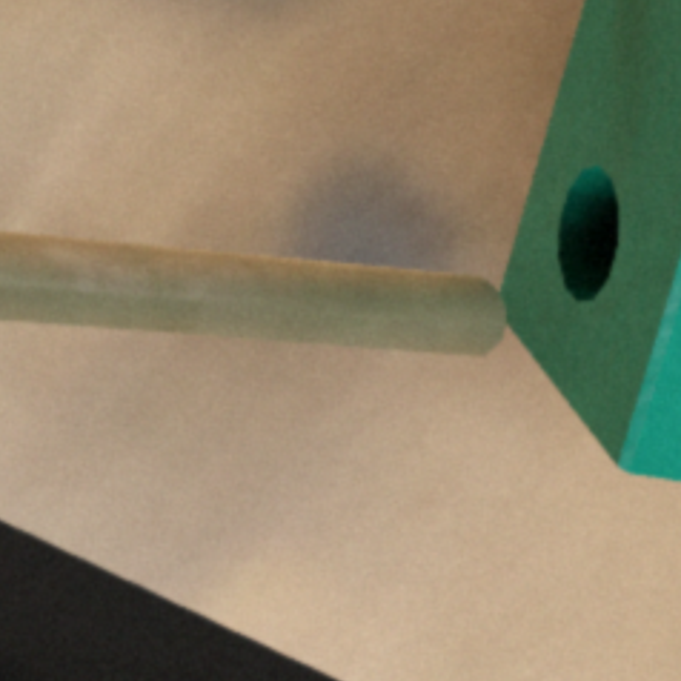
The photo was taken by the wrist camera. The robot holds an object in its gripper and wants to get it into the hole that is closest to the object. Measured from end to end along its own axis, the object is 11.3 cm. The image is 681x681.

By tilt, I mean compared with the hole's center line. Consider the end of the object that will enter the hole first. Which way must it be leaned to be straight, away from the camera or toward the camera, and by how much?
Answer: Toward the camera, 17°

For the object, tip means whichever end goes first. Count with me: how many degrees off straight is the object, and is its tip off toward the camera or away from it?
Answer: 17 degrees, away from the camera.

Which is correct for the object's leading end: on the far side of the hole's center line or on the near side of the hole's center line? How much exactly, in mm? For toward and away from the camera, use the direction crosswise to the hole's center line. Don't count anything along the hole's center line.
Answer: Near side, 2.5 mm

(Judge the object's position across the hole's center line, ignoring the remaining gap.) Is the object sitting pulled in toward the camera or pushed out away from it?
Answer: Pulled in toward the camera, 2.5 mm.
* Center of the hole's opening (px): (588, 233)
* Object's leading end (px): (485, 316)
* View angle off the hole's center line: 64°

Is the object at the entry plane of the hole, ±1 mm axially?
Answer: No
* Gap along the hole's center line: 6.3 mm
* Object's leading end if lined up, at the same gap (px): (478, 213)
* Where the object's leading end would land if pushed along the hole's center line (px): (597, 336)
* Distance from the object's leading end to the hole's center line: 5.7 mm
